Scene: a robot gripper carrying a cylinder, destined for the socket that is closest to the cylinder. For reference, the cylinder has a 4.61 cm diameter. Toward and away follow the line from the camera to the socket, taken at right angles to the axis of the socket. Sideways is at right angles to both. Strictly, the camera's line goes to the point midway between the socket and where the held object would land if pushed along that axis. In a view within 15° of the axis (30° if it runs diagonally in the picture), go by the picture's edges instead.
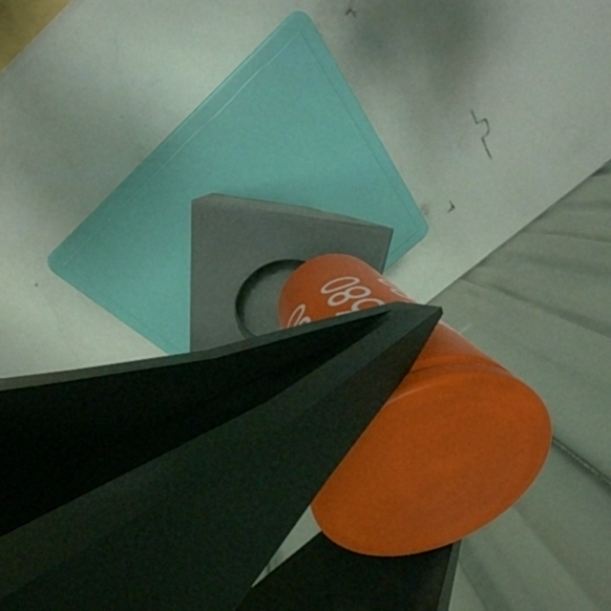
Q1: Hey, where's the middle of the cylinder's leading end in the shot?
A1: (331, 306)
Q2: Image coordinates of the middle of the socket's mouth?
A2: (288, 310)
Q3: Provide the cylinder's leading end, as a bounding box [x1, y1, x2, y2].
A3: [278, 253, 382, 352]
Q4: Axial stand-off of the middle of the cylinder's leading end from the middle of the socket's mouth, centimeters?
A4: 1.82 cm
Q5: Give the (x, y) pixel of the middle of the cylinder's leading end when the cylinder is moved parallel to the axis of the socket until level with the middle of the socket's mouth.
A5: (320, 292)
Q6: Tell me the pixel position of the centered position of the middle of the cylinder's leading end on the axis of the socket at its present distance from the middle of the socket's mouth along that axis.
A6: (295, 327)
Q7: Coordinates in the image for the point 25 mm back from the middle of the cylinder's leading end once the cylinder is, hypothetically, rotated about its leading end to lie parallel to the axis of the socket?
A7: (352, 333)
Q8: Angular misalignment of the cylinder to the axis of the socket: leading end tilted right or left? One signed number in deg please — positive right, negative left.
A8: 3.5
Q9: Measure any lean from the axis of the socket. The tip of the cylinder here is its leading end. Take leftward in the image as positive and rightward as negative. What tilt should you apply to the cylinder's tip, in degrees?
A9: 3.5°
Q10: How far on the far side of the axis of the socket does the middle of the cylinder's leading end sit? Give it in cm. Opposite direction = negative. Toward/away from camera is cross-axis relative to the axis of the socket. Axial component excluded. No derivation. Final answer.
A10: -0.01
